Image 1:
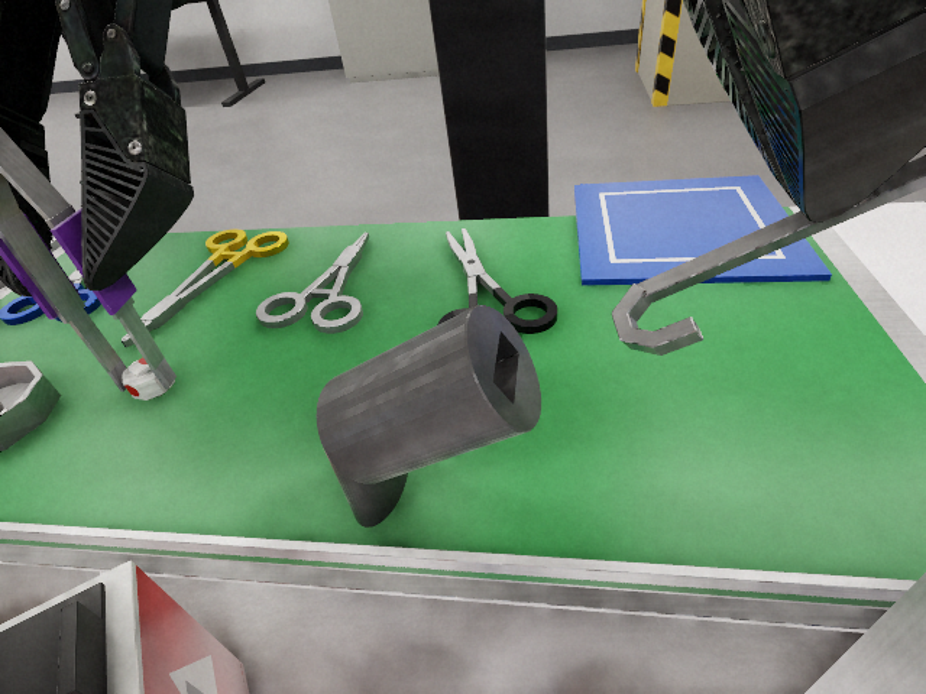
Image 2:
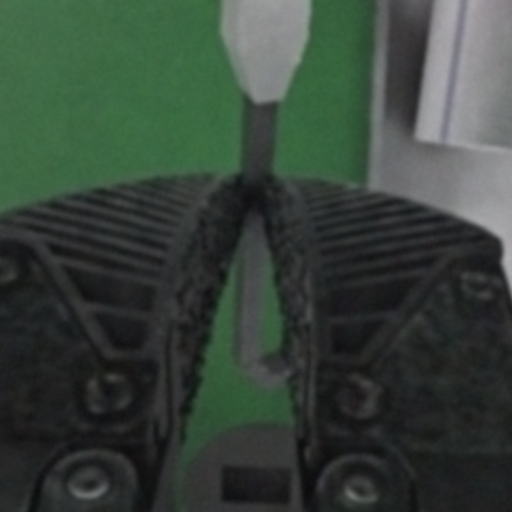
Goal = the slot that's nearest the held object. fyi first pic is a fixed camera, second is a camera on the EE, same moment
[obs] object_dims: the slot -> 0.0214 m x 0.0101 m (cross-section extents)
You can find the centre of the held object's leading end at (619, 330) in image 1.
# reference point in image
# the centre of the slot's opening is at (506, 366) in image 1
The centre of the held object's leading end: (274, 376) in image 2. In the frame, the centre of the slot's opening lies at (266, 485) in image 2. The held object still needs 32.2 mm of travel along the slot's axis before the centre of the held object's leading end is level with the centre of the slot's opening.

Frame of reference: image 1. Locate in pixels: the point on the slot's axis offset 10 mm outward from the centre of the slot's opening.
(537, 353)
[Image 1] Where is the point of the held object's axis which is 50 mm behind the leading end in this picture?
(844, 238)
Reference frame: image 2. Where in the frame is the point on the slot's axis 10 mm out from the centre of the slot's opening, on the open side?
(268, 457)
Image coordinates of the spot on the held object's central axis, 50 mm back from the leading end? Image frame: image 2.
(291, 181)
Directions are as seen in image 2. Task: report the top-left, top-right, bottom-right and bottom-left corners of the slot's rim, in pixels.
(221, 465), (311, 468), (312, 505), (218, 502)
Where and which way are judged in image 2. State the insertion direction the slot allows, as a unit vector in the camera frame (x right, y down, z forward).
[-0.10, 0.80, 0.59]
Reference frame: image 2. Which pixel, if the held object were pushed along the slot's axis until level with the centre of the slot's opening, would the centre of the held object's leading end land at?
(265, 472)
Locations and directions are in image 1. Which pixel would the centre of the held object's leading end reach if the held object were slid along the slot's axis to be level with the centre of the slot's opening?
(513, 374)
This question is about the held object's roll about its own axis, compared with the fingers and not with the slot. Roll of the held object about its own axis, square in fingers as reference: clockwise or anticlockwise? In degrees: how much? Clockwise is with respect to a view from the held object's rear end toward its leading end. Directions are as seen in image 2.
anticlockwise, 26°
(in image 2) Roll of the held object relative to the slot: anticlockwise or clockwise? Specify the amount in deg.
anticlockwise, 26°
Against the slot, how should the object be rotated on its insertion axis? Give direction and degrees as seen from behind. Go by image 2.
Clockwise 26°
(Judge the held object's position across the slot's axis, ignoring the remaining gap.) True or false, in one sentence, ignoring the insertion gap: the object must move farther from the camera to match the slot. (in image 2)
False, it must not move farther from the camera.
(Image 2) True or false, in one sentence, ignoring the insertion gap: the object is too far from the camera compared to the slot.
True, it is too far from the camera.
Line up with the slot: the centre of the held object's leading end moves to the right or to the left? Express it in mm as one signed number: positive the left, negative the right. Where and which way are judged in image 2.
-0.3
